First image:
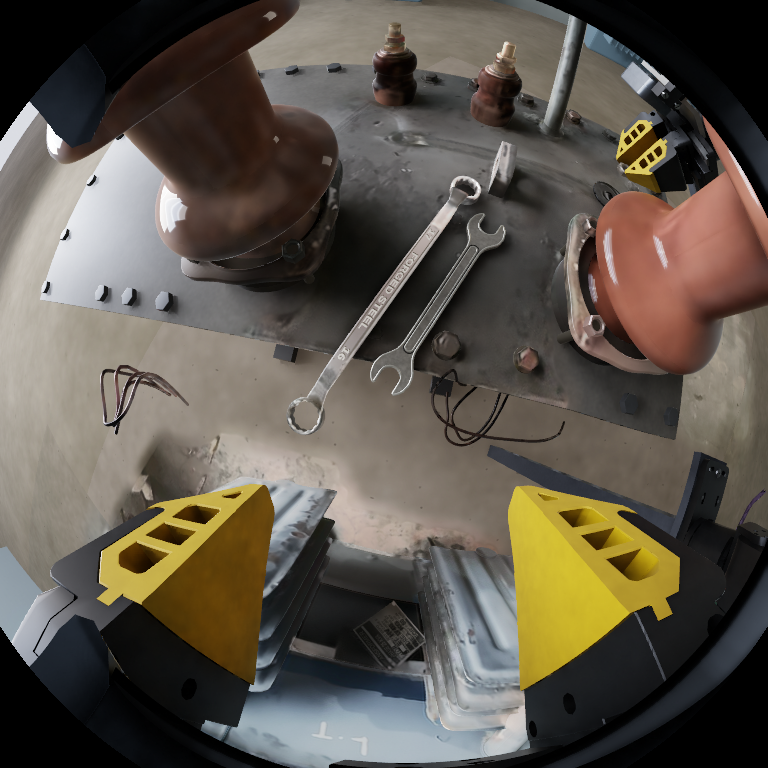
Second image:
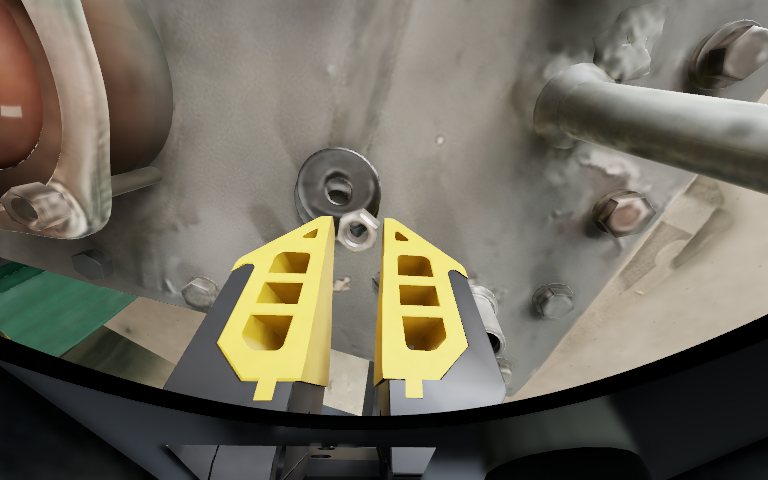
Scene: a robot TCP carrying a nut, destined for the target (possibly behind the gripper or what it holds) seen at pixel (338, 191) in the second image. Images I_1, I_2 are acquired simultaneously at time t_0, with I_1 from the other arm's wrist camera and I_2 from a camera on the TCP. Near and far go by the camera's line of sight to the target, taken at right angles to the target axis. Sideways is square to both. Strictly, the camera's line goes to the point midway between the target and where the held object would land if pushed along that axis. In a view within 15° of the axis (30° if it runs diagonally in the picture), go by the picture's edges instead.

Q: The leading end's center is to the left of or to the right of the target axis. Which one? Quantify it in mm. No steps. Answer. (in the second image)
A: Right, 16 mm

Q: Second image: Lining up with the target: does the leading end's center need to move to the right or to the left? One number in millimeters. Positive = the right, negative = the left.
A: -16

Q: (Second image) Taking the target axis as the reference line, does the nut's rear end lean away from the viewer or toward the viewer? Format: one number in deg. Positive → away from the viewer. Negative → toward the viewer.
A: -4

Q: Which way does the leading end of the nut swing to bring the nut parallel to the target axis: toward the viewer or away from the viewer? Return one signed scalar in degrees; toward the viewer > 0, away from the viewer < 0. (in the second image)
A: 4

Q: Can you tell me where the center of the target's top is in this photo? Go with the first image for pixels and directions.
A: (609, 196)

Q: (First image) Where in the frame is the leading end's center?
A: (622, 171)

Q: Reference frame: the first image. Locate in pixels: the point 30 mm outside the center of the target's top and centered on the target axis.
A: (623, 182)

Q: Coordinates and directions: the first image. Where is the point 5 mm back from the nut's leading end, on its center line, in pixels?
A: (624, 169)

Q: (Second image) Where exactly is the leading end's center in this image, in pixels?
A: (360, 228)

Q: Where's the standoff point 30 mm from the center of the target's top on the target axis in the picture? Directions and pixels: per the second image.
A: (323, 212)

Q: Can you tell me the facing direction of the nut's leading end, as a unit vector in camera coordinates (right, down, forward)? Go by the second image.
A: [0.09, -0.36, 0.93]

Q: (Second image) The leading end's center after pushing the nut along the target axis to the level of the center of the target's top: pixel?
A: (369, 203)

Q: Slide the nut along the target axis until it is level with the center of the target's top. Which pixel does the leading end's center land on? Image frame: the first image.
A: (608, 186)

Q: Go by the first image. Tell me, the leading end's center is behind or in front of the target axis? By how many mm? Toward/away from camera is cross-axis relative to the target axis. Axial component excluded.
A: Behind, 14 mm

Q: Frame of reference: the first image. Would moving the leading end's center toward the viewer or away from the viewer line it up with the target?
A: Toward
